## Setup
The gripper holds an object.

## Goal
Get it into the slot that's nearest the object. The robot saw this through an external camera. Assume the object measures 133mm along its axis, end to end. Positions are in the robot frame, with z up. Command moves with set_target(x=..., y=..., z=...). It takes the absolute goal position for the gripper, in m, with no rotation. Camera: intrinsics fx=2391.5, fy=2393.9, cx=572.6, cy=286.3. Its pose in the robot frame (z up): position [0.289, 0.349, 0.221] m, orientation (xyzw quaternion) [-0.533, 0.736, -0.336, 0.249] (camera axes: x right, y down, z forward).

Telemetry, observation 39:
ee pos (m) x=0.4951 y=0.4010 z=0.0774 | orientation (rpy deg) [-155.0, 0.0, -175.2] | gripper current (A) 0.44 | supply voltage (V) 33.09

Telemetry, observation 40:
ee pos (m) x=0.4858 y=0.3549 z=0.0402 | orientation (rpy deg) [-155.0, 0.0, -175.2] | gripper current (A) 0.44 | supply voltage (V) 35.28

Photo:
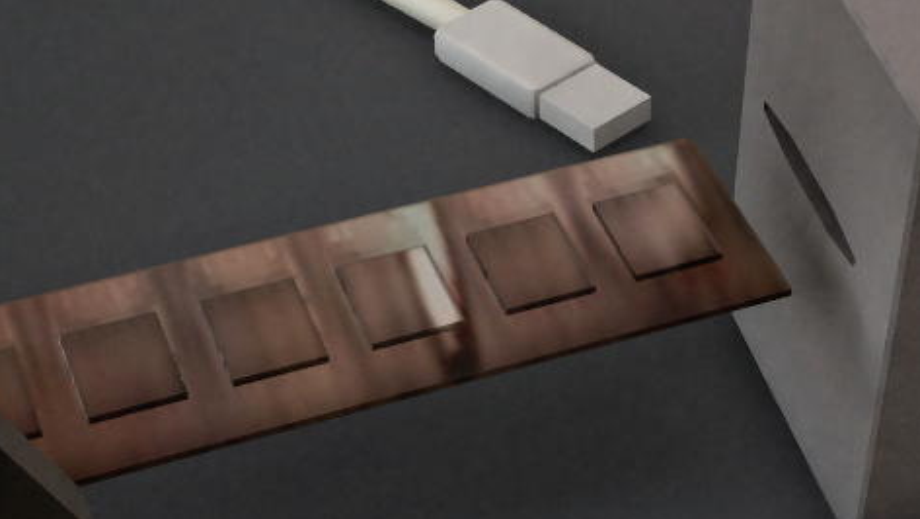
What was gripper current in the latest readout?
0.44 A
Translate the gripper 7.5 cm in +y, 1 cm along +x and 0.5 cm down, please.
set_target(x=0.4958, y=0.4299, z=0.0352)
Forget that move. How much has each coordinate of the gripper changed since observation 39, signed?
x=-0.0093 y=-0.0461 z=-0.0372
